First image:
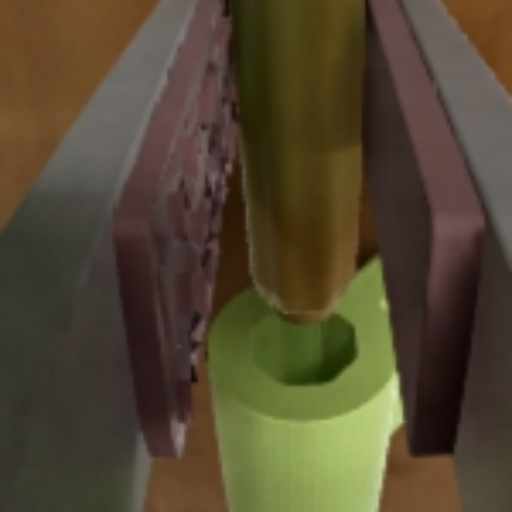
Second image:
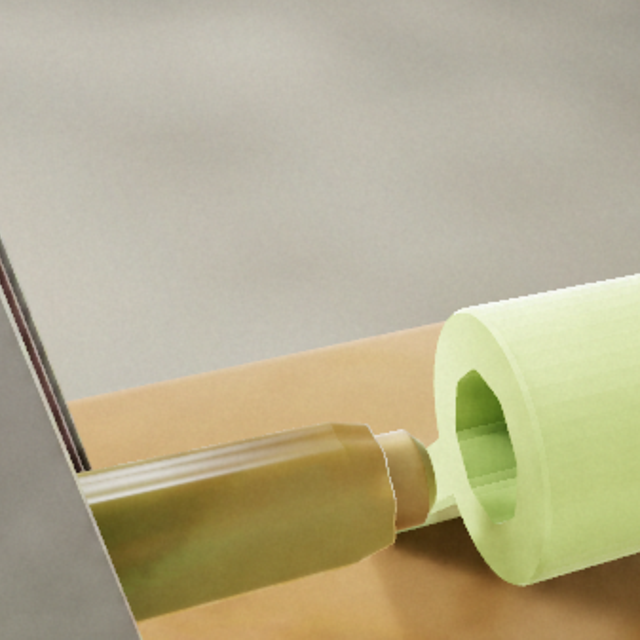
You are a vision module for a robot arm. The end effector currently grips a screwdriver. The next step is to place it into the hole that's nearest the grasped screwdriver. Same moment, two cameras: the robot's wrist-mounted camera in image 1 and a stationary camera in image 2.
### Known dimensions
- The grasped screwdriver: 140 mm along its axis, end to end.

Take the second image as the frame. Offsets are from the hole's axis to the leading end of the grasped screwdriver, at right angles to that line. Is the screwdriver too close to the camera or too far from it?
Too far

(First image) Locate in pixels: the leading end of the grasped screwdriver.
(303, 305)

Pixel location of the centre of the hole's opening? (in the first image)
(303, 343)

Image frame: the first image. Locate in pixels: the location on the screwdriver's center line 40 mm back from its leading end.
(299, 77)

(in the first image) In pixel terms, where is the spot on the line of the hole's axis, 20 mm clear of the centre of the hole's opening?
(303, 249)

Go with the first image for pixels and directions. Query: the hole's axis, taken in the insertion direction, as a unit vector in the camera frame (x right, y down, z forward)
[0.02, 0.83, 0.55]

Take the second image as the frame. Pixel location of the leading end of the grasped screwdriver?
(424, 474)

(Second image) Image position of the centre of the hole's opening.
(484, 447)

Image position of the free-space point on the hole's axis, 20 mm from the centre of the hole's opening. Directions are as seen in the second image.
(301, 492)

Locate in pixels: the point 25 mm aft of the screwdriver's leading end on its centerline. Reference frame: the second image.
(182, 531)

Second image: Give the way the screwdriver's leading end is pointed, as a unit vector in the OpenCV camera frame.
[0.89, -0.14, 0.43]

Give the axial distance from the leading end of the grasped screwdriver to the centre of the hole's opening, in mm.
6.8 mm

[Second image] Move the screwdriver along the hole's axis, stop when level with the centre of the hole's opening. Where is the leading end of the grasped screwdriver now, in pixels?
(483, 459)

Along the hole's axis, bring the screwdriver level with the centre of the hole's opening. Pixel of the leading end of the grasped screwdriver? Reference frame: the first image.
(303, 335)
